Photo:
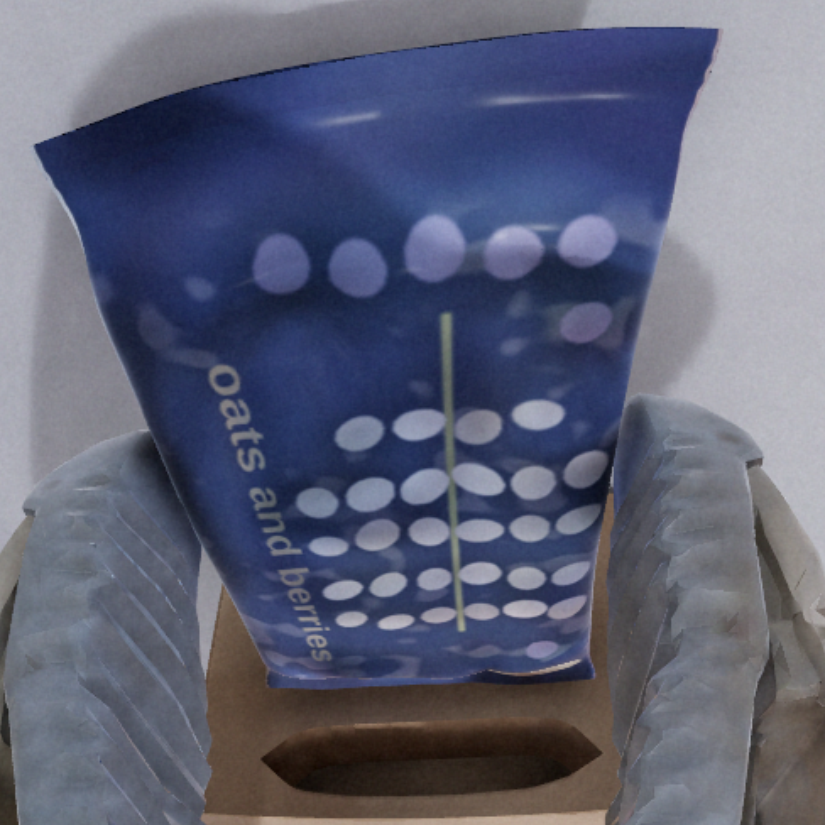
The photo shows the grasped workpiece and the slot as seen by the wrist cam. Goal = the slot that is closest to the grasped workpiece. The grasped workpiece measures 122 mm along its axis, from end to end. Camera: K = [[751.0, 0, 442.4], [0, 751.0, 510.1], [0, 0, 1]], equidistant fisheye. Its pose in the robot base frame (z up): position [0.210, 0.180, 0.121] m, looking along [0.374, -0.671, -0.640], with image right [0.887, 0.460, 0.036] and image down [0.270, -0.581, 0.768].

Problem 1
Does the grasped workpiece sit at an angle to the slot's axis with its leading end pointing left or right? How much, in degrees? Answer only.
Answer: Right, 1°
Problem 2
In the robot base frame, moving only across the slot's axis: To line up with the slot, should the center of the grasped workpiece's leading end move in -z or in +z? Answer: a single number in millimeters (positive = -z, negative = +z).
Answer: -14.7
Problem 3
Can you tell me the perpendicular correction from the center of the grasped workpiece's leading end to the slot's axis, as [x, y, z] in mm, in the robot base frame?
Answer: [-0.3, -0.2, 14.7]
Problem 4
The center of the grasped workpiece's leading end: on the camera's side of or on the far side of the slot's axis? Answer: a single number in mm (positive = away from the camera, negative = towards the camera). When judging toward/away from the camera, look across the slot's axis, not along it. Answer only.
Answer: 14.6
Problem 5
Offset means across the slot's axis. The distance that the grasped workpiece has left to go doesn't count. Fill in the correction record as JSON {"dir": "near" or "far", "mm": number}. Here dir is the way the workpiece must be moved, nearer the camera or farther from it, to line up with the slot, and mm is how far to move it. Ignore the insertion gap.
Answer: {"dir": "near", "mm": 14.6}
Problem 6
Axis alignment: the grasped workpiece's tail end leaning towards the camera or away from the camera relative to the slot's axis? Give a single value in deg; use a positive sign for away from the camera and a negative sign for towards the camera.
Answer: 0
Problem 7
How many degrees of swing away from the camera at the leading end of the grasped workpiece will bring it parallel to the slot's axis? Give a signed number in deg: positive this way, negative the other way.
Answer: 0
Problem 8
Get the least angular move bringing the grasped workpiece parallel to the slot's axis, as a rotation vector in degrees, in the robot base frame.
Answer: [0, 0, -1]
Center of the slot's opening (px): (429, 757)
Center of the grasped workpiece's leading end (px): (428, 686)
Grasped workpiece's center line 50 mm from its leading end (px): (407, 537)
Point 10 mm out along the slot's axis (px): (426, 738)
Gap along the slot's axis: 2.1 mm
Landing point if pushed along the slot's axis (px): (429, 691)
